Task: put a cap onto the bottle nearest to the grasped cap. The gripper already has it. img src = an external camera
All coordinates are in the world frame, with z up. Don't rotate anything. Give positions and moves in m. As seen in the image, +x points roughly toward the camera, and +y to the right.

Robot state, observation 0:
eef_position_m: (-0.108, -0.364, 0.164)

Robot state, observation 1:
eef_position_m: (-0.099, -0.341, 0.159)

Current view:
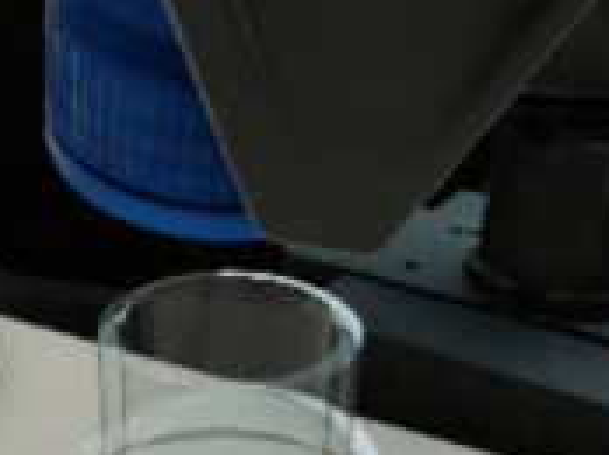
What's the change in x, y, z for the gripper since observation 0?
(0.009, 0.023, -0.005)
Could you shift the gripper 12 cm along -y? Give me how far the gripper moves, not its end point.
(0.000, -0.120, 0.000)
